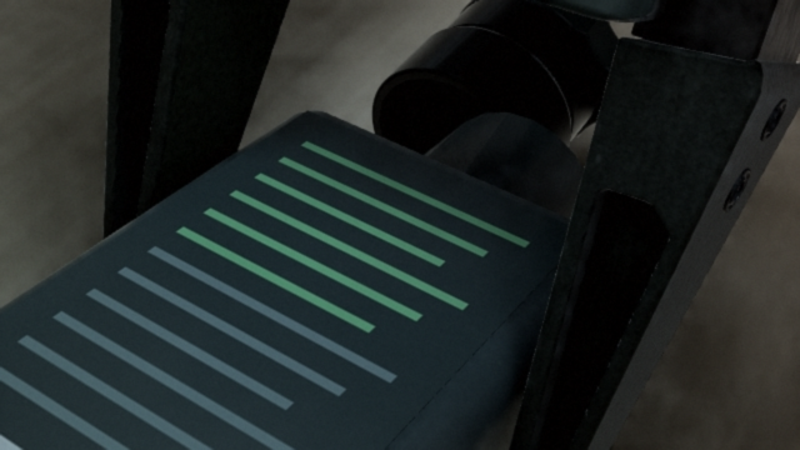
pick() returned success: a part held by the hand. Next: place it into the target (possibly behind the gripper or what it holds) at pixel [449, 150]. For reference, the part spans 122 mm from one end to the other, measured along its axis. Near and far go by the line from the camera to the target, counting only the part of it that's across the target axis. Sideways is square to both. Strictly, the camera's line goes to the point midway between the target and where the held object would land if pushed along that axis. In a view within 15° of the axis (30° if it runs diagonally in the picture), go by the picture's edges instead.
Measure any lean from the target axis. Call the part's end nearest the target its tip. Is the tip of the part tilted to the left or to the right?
The tip is tilted to the right.

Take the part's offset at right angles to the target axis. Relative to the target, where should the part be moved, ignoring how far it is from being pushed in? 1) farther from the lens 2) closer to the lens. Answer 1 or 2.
1

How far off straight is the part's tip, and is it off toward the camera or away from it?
8.5°, away from the camera

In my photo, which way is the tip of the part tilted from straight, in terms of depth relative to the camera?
Away from the camera

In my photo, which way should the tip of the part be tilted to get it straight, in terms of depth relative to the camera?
Toward the camera

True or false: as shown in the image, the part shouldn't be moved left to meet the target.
False
